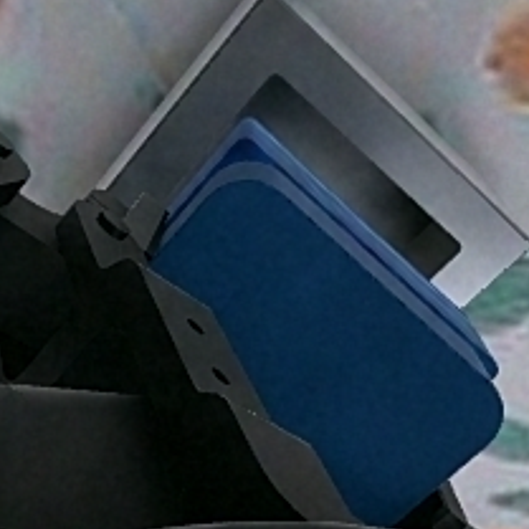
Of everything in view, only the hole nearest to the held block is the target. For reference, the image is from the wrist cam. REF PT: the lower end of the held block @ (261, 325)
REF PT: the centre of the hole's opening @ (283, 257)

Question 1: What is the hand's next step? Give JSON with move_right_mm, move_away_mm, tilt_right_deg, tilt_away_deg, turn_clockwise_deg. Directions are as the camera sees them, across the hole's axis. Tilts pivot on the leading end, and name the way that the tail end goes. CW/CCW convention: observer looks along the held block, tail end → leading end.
{"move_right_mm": 5.6, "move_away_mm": 0.2, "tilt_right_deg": 0, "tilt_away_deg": 6, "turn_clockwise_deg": 0}
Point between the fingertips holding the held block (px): (257, 358)
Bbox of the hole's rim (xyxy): [107, 69, 466, 408]
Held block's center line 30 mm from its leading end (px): (260, 380)
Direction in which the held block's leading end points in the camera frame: [0.06, -0.41, 0.91]
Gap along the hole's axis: 39.7 mm
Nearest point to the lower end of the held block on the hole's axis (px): (286, 325)
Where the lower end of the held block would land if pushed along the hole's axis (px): (261, 257)
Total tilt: 6.5°
